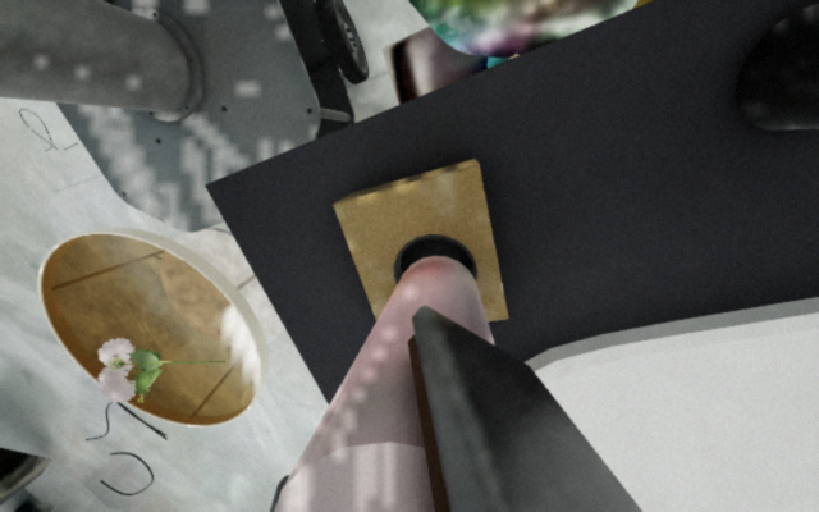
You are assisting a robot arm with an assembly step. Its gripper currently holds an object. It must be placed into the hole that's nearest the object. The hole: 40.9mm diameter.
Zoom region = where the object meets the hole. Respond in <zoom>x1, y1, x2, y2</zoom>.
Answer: <zoom>200, 92, 620, 512</zoom>
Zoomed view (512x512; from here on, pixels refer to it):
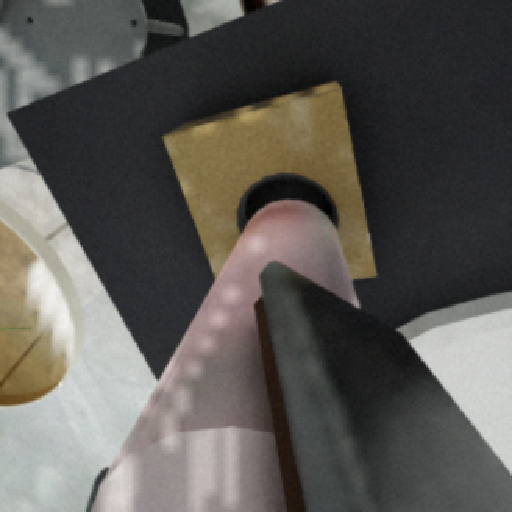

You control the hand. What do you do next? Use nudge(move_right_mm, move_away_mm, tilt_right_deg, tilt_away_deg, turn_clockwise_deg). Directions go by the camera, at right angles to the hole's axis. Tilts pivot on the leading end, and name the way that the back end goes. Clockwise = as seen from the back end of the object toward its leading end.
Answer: nudge(-3.0, -6.7, 0, 11, 0)
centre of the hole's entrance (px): (286, 221)
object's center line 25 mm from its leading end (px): (287, 270)
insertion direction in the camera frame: [0.15, -0.38, 0.91]
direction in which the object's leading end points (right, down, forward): [0.13, -0.20, 0.97]
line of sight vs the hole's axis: 26°
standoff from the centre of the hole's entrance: 9 mm
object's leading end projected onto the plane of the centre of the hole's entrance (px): (291, 236)
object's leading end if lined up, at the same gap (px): (284, 231)
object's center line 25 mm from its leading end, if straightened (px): (285, 281)
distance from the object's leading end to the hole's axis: 7 mm
